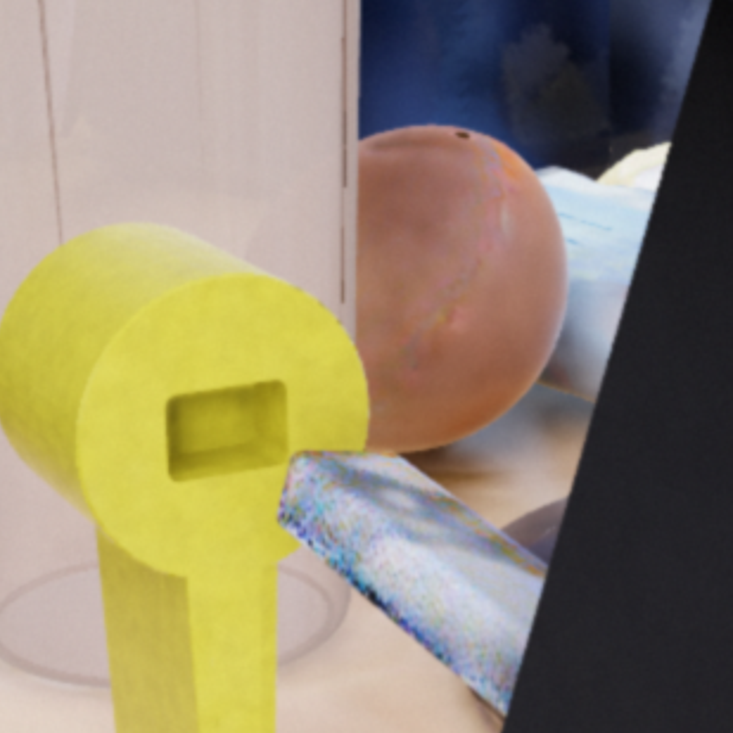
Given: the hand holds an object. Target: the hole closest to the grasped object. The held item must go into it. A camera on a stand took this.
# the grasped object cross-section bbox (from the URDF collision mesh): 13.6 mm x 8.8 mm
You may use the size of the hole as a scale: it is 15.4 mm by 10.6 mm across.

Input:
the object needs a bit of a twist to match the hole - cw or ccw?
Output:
ccw
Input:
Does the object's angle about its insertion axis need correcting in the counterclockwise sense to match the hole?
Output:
Yes.
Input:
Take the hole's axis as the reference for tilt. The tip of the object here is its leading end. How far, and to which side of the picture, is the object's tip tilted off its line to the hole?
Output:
6° to the left
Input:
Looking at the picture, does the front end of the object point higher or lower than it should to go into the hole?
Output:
higher
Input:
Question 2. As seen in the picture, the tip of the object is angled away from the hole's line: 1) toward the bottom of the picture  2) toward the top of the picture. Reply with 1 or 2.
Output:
2
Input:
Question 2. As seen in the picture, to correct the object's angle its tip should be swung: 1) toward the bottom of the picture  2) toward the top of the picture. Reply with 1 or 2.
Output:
1
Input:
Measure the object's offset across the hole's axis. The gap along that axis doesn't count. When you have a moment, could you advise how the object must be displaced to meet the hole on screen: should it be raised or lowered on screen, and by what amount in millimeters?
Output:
Lowered, 1 mm
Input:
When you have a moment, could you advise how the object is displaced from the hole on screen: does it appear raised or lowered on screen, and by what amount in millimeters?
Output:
Raised, 1 mm
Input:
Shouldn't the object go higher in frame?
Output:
No
